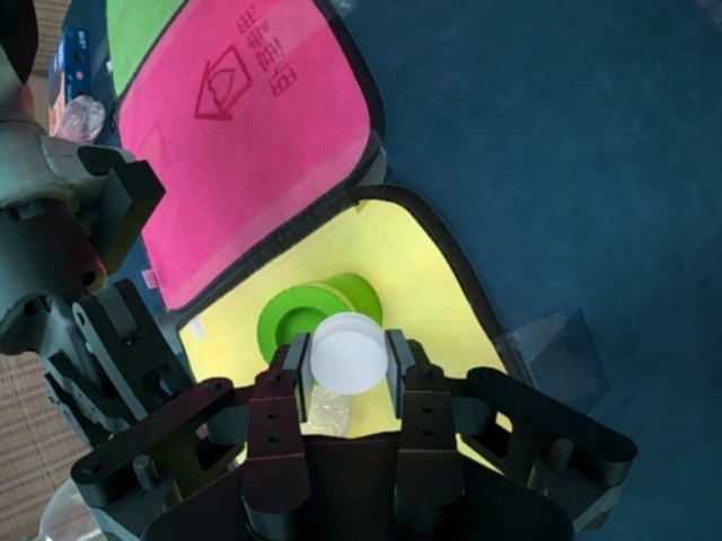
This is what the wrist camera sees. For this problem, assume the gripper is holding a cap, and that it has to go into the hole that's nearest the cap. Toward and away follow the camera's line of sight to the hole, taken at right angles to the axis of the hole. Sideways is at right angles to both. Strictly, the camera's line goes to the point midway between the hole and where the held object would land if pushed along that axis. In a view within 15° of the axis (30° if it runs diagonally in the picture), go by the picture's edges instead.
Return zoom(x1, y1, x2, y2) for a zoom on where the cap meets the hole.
zoom(240, 240, 500, 500)
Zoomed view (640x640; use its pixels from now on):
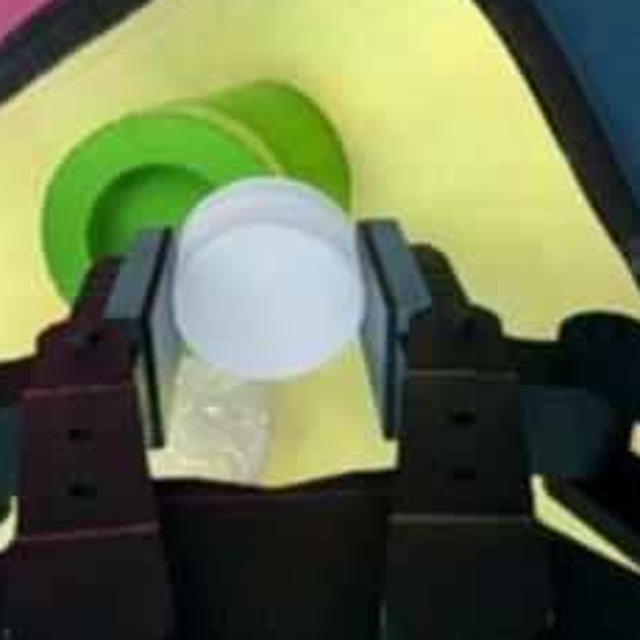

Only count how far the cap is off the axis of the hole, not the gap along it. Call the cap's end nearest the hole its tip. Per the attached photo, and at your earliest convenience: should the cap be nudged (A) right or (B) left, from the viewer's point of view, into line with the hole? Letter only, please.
B

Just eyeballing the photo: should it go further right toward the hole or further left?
It should go further left.

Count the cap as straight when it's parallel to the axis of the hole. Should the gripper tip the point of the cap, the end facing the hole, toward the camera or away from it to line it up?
Away from it

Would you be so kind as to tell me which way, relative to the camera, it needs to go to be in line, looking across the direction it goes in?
Away from the camera

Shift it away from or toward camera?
Away

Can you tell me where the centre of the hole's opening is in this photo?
(163, 240)

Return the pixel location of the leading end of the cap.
(267, 255)

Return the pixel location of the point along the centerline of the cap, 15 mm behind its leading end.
(268, 303)

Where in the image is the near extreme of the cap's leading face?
(306, 183)

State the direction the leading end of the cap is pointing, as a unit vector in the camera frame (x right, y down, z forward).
[-0.05, -0.34, 0.94]

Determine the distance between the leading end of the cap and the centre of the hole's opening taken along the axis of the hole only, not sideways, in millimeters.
28 mm

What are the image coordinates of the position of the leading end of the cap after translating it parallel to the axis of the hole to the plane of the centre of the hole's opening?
(275, 219)

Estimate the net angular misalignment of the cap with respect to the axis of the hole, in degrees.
16 deg
